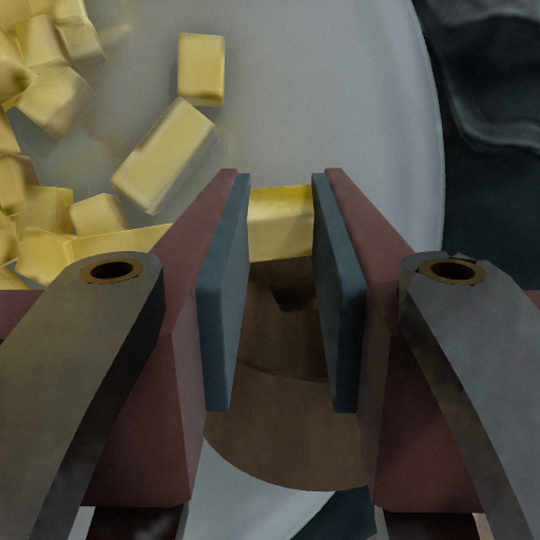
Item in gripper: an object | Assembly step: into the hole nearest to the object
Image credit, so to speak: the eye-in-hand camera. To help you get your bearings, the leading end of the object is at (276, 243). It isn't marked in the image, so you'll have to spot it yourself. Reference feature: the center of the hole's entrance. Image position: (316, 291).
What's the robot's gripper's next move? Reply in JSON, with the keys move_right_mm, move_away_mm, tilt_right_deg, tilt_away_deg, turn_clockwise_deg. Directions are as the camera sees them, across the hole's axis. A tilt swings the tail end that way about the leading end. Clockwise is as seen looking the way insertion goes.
{"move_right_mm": 10.0, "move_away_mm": -4.7, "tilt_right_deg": -1, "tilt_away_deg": 12, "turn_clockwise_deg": -1}

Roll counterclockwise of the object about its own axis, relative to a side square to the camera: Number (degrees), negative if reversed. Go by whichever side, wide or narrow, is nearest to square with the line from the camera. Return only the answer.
14.5

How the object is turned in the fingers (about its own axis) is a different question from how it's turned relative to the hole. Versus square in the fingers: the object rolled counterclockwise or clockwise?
counterclockwise
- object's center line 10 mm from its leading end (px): (278, 207)
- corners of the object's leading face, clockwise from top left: (231, 231), (308, 223), (324, 255), (240, 265)
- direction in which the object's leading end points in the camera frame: [-0.03, 0.77, 0.64]
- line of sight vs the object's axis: 53.4°
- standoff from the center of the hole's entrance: 9.8 mm
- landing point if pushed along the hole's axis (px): (275, 279)
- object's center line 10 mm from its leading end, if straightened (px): (277, 203)
